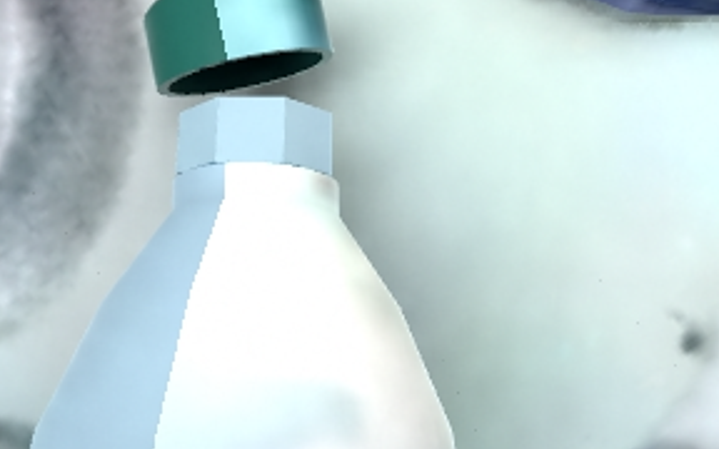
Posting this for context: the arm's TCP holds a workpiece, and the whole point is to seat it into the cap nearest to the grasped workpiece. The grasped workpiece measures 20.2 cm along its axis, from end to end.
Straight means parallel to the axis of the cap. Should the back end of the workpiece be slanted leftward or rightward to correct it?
It should be slanted rightward.

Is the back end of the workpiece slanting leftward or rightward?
It slants leftward.

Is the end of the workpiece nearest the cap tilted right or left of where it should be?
right

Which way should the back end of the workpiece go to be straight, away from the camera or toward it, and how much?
Away from the camera, 13.2 degrees.

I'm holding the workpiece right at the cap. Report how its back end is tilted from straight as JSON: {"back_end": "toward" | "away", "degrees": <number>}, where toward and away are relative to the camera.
{"back_end": "toward", "degrees": 13.2}
